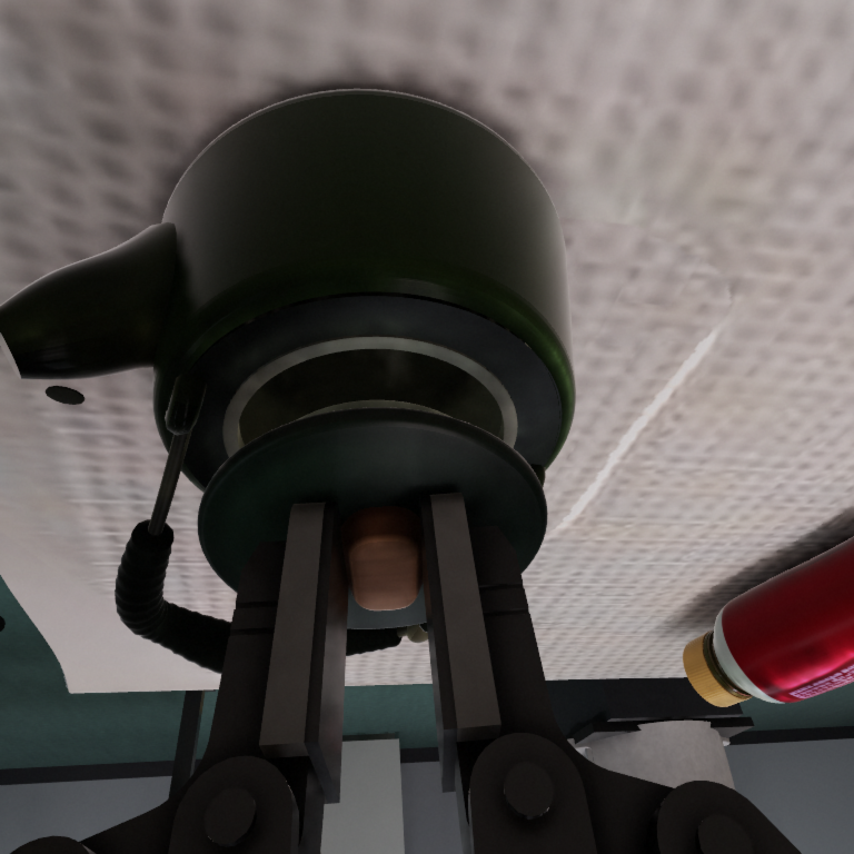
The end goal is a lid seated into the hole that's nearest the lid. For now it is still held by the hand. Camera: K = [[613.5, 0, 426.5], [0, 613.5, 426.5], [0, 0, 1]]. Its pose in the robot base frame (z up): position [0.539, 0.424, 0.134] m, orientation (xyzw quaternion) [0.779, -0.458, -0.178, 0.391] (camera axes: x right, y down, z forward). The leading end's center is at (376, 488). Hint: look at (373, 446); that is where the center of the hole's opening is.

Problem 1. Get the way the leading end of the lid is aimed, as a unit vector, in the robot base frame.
[-0.10, -0.07, -0.99]
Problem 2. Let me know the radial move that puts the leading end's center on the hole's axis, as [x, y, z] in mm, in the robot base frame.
[-0.3, 0.1, 0.0]
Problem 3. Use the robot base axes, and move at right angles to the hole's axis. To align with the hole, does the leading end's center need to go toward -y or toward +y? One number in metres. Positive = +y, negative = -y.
0.000
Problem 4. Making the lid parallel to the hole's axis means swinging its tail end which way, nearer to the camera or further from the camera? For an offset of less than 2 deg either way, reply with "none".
Further
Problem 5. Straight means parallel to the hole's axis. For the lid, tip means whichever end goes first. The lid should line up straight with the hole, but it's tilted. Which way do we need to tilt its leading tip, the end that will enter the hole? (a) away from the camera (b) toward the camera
b
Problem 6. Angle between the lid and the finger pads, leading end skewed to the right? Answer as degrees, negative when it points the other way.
0
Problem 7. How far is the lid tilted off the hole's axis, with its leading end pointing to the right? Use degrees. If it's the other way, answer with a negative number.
1
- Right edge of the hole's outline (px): (503, 441)
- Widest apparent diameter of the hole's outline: 268 px
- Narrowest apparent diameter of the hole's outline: 164 px
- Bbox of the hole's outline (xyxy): [237, 349, 504, 515]
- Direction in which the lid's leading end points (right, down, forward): [-0.08, -0.69, 0.72]
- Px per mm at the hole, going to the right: 4.9
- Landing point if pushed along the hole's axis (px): (374, 445)
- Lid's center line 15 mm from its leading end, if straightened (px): (378, 558)
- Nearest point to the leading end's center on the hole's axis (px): (375, 489)
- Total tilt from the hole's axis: 7 deg
